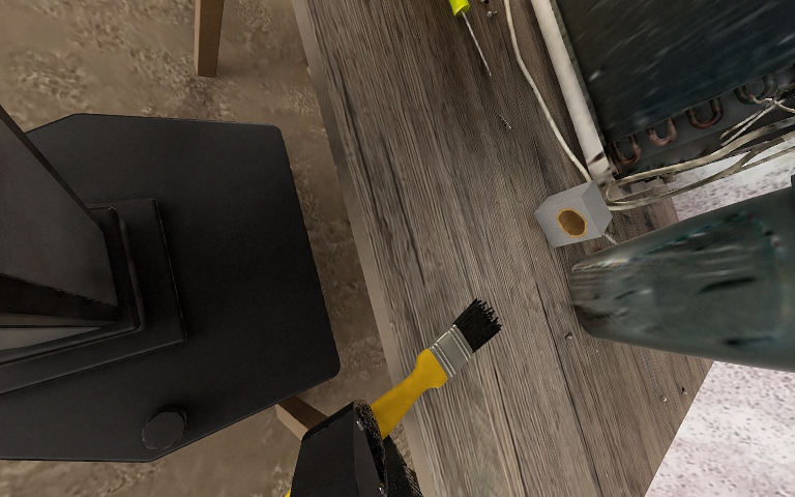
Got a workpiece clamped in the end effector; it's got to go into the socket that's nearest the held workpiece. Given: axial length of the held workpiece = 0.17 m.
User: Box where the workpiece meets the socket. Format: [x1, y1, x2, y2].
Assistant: [360, 110, 690, 440]
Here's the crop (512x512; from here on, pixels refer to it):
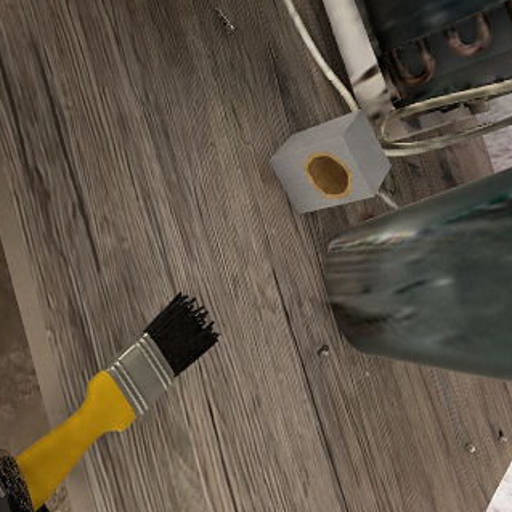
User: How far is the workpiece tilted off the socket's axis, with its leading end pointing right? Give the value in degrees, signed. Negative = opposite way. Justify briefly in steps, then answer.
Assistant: Leading end at (199, 315)
50 mm back along its center line: (129, 383)
If it were straight, that would be at (143, 388)
The difference has a component of 14.7 px left
At about 2.46 px/mm, that's 14.7 / 2.46 = 6.0 mm
Its rear end leans asin(6.0 / 50) = 7° that way, so its leading end points right
Answer: 7
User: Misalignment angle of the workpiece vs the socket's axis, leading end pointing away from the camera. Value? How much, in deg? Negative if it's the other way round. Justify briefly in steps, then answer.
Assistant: Leading end at (199, 315)
50 mm back along its center line: (129, 383)
If it were straight, that would be at (143, 388)
The difference has a component of 6.3 px away from the camera
At about 1.1 px/mm, that's 6.3 / 1.1 = 5.7 mm
Its rear end leans asin(5.7 / 50) = 7° that way, so its leading end points toward the camera
Answer: -7
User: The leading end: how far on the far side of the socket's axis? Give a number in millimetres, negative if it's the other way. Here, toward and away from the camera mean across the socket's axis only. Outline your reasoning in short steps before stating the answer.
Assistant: Leading end at (199, 315), socket at (328, 175)
Gap along the axis ≈ 176.0 mm
Pushed straight in, it lands at (321, 156)
Its miss has a component of 12.6 px toward the camera
Scale that way ≈ 1.32 px/mm
Offset = 12.6 / 1.32 = 9.5 mm
Answer: -9.5
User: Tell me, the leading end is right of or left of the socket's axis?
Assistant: Left
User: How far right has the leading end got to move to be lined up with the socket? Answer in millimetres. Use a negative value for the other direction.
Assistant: 11.0
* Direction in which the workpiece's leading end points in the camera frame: [0.74, -0.51, 0.44]
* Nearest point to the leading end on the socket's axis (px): (212, 339)
